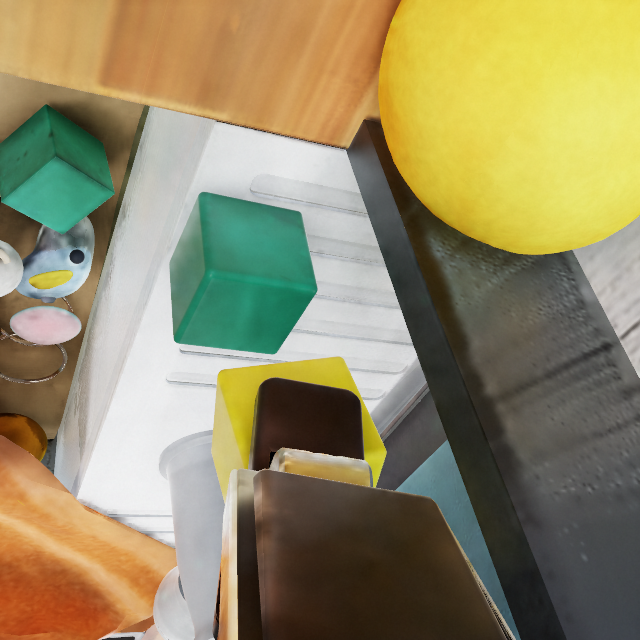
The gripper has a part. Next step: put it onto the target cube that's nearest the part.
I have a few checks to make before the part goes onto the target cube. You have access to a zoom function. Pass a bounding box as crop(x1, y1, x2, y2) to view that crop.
crop(100, 210, 390, 500)
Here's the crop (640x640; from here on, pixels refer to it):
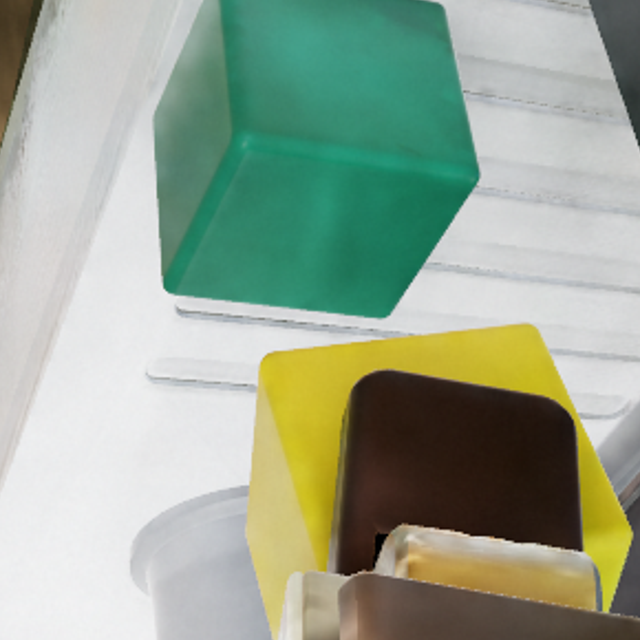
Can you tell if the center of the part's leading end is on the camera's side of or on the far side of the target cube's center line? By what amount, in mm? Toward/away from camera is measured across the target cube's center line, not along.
Far side, 0.4 mm
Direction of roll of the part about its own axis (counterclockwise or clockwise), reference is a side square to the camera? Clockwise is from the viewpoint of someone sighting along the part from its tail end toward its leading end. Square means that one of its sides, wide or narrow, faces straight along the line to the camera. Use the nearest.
Clockwise
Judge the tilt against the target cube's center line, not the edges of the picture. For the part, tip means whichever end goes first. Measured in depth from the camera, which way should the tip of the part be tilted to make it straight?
Toward the camera
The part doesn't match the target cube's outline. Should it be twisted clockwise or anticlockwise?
clockwise
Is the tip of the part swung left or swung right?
It's swung left.
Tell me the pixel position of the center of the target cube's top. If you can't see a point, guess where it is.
(321, 241)
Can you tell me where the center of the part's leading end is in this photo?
(386, 425)
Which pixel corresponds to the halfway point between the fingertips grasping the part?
(408, 510)
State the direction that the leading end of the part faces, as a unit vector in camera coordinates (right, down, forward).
[-0.30, -0.67, 0.68]
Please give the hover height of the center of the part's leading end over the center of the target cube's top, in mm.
25.5 mm
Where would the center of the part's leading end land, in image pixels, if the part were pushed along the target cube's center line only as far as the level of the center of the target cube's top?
(353, 237)
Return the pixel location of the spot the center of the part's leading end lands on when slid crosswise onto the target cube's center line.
(351, 429)
